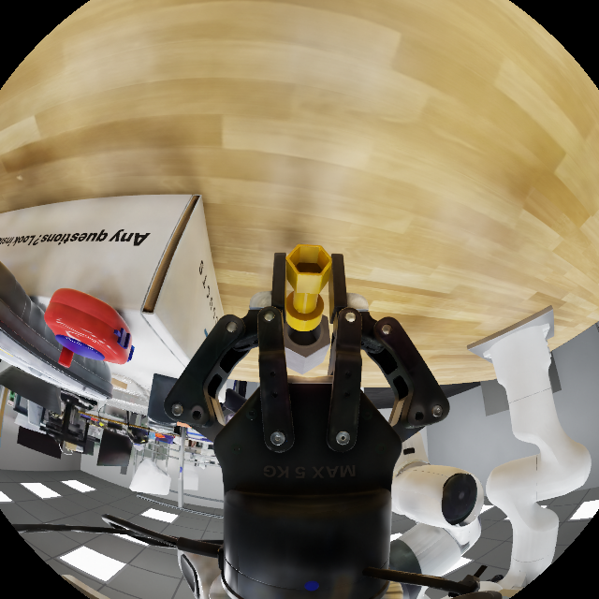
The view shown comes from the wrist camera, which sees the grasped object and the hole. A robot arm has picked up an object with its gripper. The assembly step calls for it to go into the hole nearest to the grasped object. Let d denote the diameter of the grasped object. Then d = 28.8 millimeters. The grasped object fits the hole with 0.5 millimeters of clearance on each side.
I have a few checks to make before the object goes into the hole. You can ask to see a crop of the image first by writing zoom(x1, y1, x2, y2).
zoom(240, 240, 370, 370)
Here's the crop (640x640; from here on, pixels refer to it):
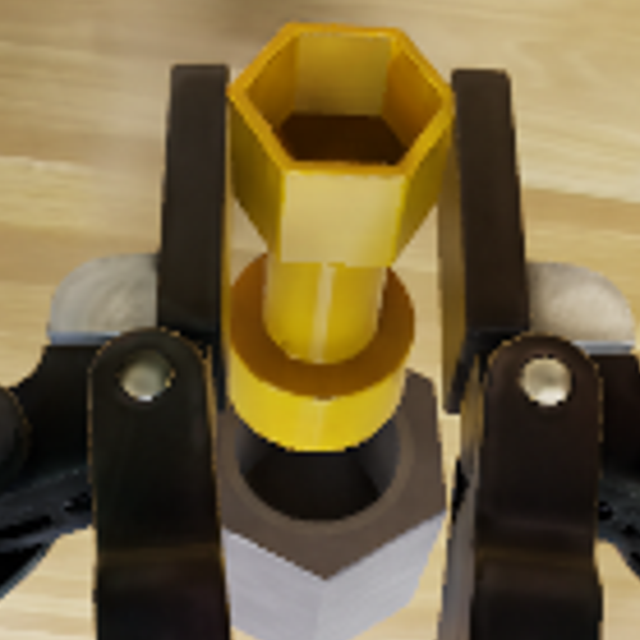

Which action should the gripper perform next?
Shift the object 2.2 mm right. Then push it straight in.

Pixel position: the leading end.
(314, 373)

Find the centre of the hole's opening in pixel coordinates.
(317, 445)

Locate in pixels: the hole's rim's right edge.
(399, 455)

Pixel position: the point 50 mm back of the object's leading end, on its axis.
(336, 175)

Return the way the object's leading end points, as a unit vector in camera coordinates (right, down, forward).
[-0.04, 0.56, 0.83]

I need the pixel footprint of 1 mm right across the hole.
5.5

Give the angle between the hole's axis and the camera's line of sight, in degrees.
25°

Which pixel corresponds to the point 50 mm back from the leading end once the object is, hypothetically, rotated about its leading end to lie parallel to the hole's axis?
(336, 184)

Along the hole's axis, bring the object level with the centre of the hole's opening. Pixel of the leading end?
(305, 446)
